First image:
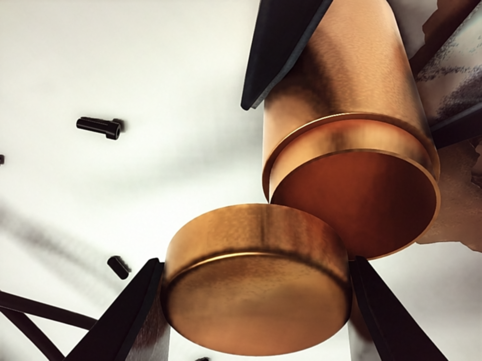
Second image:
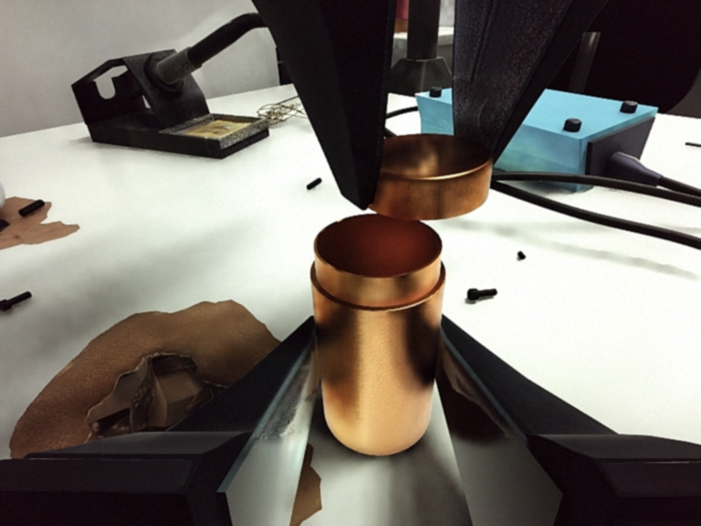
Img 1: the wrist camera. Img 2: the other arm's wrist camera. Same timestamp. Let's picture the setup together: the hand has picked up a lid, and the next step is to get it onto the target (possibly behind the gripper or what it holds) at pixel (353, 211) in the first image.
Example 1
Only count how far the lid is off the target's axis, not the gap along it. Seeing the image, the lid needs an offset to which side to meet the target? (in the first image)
The right

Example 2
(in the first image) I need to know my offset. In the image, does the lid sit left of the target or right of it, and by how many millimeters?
Left of it, 18.0 mm

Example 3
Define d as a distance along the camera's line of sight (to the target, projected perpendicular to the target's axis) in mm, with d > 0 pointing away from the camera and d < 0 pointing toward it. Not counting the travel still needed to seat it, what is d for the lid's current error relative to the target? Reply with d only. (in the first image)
6.5

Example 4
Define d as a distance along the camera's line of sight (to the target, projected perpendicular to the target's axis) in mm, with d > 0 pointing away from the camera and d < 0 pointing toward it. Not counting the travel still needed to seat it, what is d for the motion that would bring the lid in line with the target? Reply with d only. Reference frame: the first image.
-6.5

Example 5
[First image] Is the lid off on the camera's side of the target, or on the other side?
the other side
